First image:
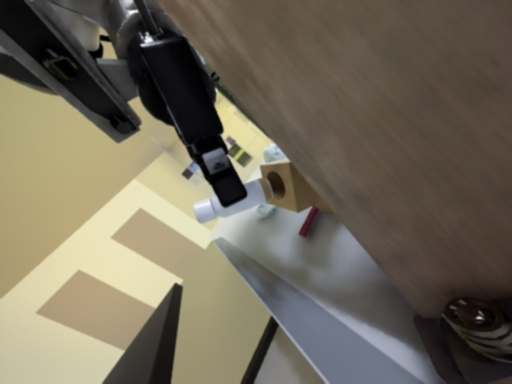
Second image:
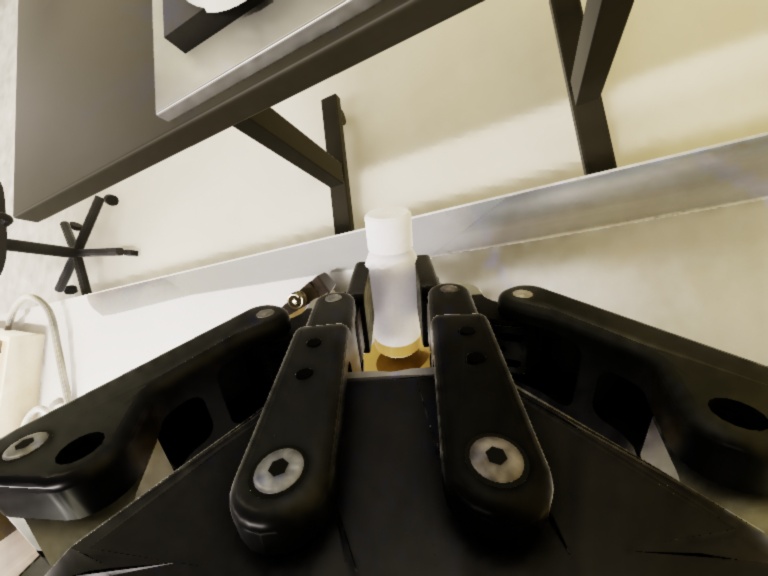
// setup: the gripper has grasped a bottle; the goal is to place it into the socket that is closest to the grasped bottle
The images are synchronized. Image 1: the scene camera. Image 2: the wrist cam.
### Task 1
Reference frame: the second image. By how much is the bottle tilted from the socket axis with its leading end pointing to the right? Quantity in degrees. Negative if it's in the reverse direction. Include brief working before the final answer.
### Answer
Leading end at (398, 345)
50 mm back along its center line: (390, 245)
If it were straight, that would be at (358, 248)
The difference has a component of 29.7 px to the right
At about 2.51 px/mm, that's 29.7 / 2.51 = 11.8 mm
Its back end leans asin(11.8 / 50) = 14° that way, so its leading end points to the left
Answer: -14

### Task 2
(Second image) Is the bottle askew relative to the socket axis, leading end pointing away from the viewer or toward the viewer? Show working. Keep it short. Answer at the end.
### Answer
If it were straight, the bottle would be seen about 56° from end-on
It's seen about 50° from end-on
Its back end leans 56 - 50 = 6° toward the viewer, so its leading end points away from the viewer
Answer: Away

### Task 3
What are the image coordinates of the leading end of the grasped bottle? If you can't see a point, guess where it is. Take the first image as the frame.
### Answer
(268, 188)

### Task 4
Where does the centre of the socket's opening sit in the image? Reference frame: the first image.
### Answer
(275, 185)

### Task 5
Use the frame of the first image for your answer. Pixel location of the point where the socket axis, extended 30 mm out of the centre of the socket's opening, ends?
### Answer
(245, 196)

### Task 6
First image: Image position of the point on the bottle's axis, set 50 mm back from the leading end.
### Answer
(213, 208)

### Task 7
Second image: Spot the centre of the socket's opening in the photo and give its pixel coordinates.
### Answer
(402, 356)

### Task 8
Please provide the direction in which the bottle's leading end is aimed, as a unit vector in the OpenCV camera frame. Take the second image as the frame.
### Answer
[0.09, 0.87, 0.49]

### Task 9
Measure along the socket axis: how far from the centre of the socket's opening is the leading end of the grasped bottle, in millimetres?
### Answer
7.0 mm

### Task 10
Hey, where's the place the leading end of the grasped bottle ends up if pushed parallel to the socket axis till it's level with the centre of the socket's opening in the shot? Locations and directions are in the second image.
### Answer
(403, 356)

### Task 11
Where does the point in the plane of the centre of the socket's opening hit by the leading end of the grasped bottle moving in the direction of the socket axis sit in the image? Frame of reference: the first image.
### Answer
(275, 186)
